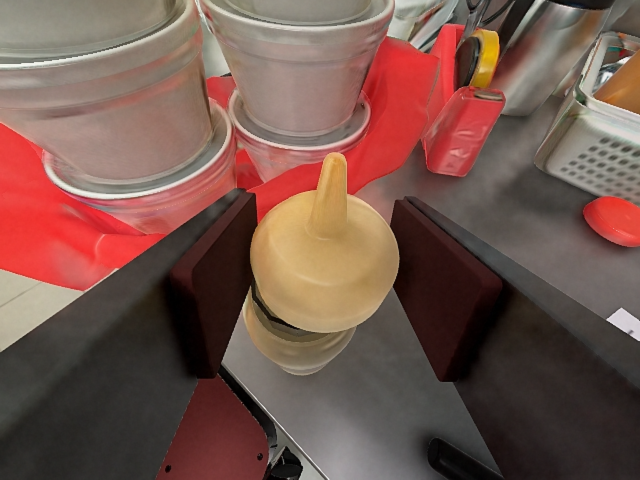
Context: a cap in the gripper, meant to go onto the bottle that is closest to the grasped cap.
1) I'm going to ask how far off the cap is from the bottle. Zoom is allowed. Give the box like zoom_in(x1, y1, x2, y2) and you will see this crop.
zoom_in(190, 80, 460, 350)
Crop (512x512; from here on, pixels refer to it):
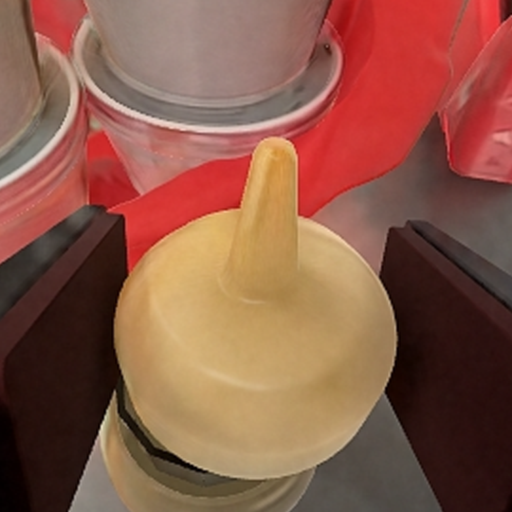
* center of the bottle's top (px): (213,369)
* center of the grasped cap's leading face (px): (251,354)
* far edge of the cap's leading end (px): (254,263)
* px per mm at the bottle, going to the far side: 5.0
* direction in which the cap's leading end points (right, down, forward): [-0.05, 0.60, 0.80]
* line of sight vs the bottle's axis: 23°
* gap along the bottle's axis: 7 mm
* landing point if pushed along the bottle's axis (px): (249,371)
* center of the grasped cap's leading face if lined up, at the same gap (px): (212,352)
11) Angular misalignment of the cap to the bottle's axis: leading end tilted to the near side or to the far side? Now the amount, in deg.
6° to the near side
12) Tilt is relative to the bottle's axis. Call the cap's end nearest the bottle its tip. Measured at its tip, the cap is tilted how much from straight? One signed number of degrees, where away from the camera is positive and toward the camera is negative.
-6°
